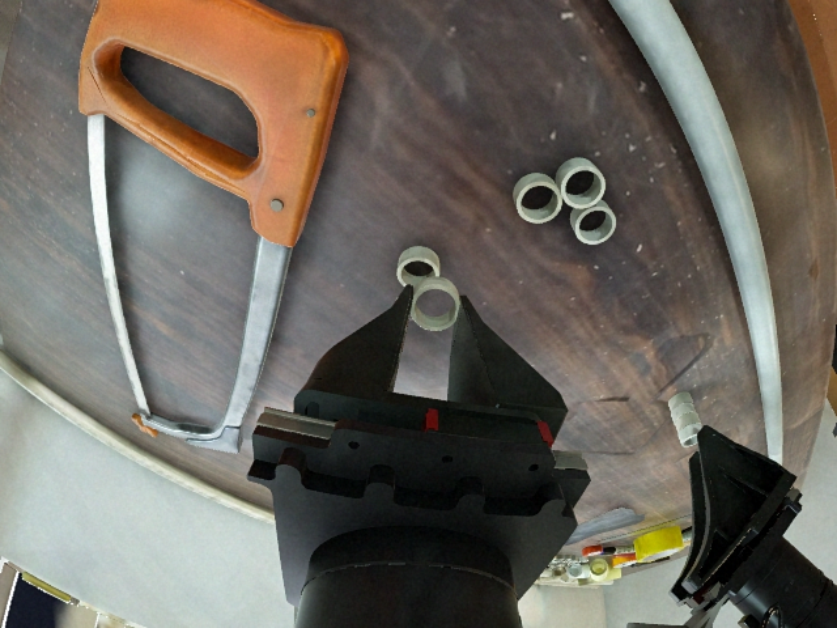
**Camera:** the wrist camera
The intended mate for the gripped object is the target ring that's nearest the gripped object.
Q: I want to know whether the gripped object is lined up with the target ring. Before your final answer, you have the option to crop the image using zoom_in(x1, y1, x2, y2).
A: zoom_in(370, 190, 510, 330)
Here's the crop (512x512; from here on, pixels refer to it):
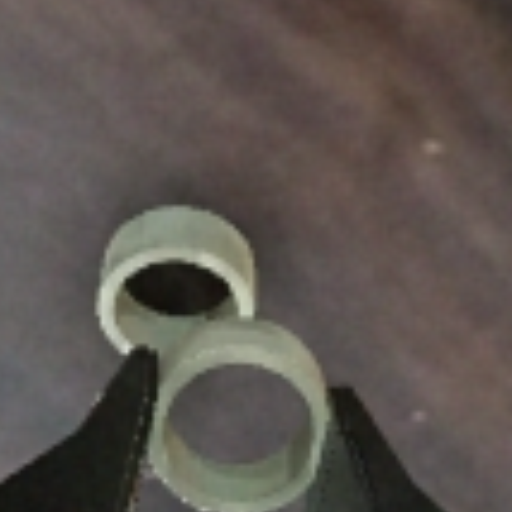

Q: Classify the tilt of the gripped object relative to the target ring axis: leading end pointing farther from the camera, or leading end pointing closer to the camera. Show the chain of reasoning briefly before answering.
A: Leading end at (236, 399)
10 mm back along its center line: (238, 433)
If it were straight, that would be at (235, 456)
The difference has a component of 20.6 px closer to the camera
At about 6.5 px/mm, that's 20.6 / 6.5 = 3.2 mm
Its back end leans asin(3.2 / 10) = 19° that way, so its leading end points farther from the camera
=> Farther

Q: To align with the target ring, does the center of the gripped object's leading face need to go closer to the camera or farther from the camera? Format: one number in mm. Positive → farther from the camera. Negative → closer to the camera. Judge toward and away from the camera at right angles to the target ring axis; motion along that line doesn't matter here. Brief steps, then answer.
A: Leading end at (236, 399), target ring at (175, 311)
Gap along the axis ≈ 25.1 mm
Pushed straight on, it lands at (239, 276)
Its miss has a component of 38.0 px closer to the camera
Scale that way ≈ 5.99 px/mm
Offset = 38.0 / 5.99 = 6.3 mm
=> +6.3

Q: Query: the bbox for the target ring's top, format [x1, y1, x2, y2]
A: [98, 247, 254, 371]

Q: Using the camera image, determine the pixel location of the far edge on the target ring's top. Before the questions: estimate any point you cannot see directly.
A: (174, 372)

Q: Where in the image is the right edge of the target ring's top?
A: (254, 315)

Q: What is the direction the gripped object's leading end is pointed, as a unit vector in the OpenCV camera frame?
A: [0.02, -0.41, 0.91]

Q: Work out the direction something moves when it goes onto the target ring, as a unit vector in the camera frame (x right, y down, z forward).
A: [0.04, -0.68, 0.73]

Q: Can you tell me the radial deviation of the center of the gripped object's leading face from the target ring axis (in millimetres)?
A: 10.4 mm
